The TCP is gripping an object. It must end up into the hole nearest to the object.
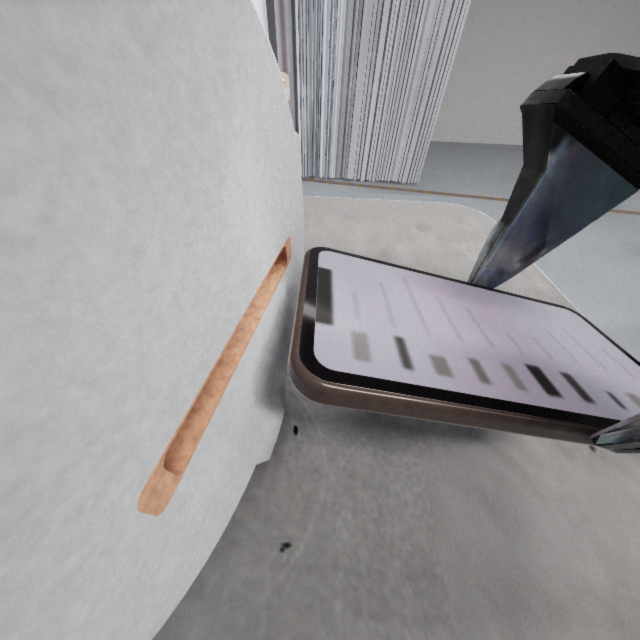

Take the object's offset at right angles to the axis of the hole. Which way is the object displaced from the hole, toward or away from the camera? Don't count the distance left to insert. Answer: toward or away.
away

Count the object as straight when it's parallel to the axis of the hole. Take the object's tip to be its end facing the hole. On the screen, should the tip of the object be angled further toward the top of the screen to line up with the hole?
No

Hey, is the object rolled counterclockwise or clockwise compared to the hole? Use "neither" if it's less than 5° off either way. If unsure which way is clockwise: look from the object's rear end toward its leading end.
Clockwise

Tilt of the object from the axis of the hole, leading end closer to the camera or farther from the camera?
Closer

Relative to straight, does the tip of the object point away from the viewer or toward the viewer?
toward
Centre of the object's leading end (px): [298, 297]
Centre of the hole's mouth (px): [249, 324]
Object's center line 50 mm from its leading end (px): [421, 323]
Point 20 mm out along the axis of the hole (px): [312, 335]
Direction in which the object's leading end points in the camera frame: [-0.97, -0.20, -0.14]
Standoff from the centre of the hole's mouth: 10.1 mm
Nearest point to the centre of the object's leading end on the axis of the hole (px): [280, 329]
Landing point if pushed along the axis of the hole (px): [271, 293]
